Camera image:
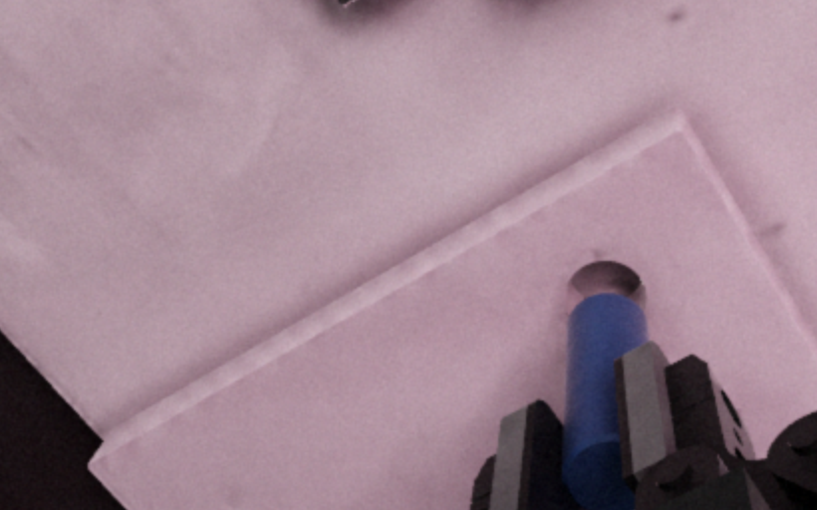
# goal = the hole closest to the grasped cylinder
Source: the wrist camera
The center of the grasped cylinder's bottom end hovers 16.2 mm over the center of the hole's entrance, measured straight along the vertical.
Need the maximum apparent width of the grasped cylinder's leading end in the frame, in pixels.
82
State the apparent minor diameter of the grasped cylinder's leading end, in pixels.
72
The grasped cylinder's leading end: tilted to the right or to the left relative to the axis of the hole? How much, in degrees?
1° left
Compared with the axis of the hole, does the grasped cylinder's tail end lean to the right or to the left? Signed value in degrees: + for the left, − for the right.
-1
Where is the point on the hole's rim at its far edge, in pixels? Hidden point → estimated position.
(605, 334)
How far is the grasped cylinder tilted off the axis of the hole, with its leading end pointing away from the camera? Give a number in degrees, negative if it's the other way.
-1
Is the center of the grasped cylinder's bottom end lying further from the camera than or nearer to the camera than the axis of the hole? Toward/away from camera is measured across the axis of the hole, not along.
nearer
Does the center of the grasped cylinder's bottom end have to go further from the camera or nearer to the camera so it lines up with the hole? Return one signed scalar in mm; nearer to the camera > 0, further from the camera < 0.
-1.8
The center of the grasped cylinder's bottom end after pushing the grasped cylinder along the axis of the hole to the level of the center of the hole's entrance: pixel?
(607, 290)
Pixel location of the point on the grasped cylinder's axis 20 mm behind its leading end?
(608, 382)
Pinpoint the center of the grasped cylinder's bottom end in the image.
(607, 327)
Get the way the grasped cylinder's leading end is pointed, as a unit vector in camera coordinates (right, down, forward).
[0.00, -0.49, 0.87]
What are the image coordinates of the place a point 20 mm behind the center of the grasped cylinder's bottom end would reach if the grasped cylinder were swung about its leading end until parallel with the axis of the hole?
(606, 381)
